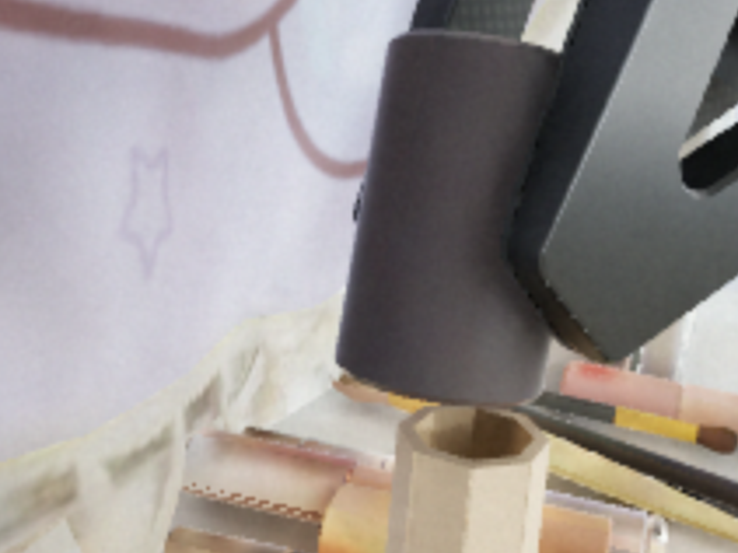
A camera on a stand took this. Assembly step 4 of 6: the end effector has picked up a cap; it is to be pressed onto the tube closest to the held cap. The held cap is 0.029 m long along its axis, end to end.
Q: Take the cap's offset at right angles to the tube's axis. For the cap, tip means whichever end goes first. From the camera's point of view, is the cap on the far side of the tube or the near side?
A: The near side

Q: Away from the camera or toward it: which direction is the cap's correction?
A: Away from the camera.

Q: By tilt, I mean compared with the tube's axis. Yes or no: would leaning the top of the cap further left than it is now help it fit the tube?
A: yes

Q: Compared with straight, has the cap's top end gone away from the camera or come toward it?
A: Away

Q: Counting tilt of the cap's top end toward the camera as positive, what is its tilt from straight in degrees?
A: -8°

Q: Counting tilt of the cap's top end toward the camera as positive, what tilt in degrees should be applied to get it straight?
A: 8°

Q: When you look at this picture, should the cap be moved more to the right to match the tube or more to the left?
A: right
